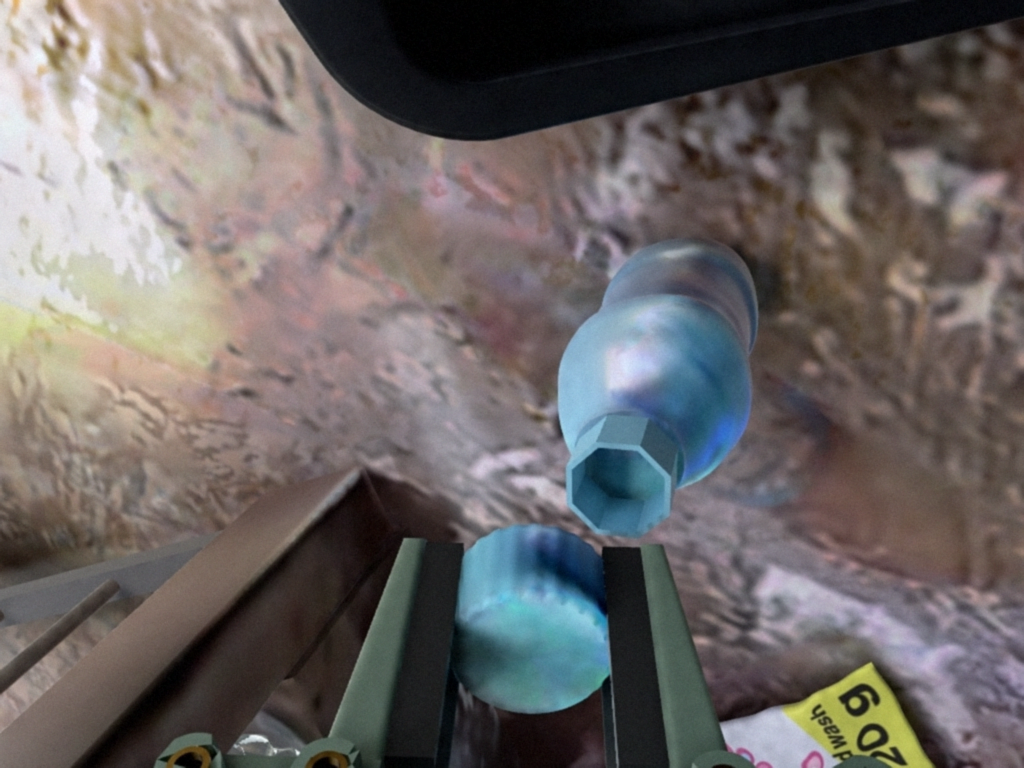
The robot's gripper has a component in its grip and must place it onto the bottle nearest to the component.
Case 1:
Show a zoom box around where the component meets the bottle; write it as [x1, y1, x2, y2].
[400, 370, 740, 710]
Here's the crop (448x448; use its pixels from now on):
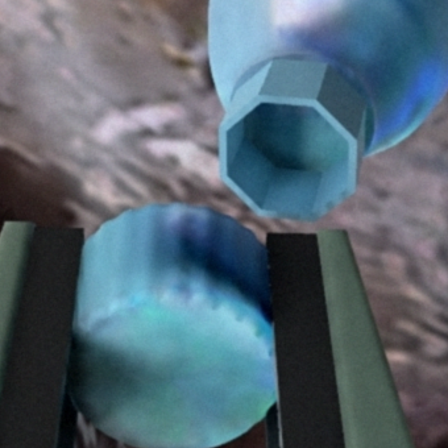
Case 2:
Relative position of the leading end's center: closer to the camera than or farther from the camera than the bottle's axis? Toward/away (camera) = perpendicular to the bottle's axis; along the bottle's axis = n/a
farther
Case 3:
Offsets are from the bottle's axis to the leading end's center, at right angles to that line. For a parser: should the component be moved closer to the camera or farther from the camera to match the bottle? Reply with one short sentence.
It should be moved closer to the camera.
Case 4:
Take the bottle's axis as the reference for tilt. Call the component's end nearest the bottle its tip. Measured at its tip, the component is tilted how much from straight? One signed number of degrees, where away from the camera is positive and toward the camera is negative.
-2°
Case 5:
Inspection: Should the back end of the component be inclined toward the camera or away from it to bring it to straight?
The back end should be inclined 2° toward the camera.
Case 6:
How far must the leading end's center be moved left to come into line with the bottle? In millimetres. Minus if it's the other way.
-9.8
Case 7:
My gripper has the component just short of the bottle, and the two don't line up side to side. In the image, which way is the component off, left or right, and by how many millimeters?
Left, 9.8 mm
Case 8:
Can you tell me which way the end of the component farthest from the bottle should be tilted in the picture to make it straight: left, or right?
Left
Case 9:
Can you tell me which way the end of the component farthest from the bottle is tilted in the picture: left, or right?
Right
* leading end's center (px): (174, 283)
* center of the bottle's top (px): (286, 159)
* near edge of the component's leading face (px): (205, 204)
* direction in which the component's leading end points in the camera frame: [0.04, -0.48, 0.88]
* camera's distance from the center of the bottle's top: 20.6 cm
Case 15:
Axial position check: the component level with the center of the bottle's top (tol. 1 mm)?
no
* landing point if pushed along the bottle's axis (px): (225, 166)
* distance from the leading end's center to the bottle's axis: 11.5 mm
